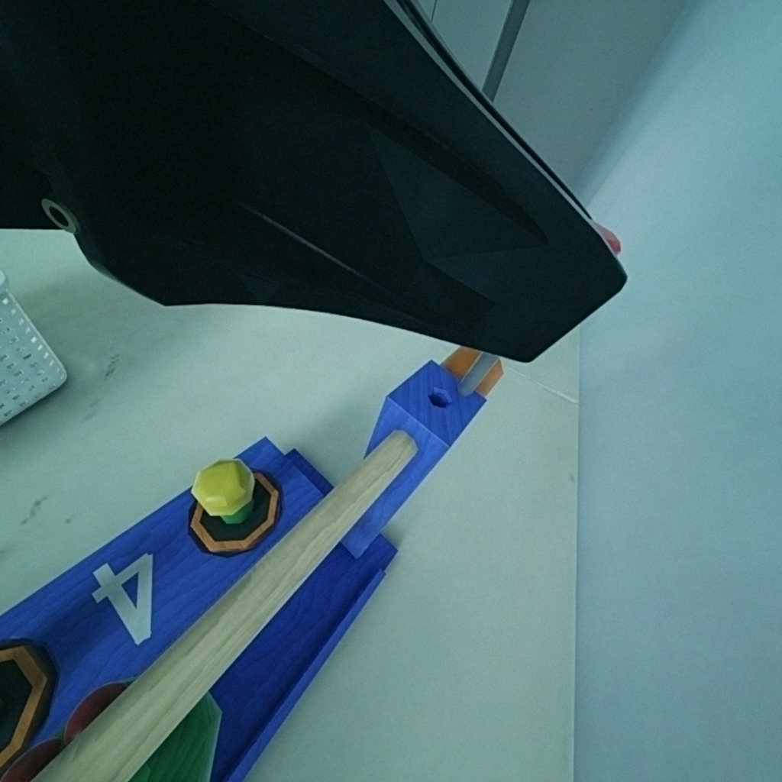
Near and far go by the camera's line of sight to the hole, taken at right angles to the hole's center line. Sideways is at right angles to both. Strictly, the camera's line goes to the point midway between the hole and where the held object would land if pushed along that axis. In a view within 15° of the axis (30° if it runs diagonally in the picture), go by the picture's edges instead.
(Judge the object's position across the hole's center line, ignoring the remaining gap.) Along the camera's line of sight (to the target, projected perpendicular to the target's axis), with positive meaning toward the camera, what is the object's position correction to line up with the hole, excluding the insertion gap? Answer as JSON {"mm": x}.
{"mm": 4.7}
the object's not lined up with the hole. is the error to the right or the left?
to the right
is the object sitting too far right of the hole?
yes
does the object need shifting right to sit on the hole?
no
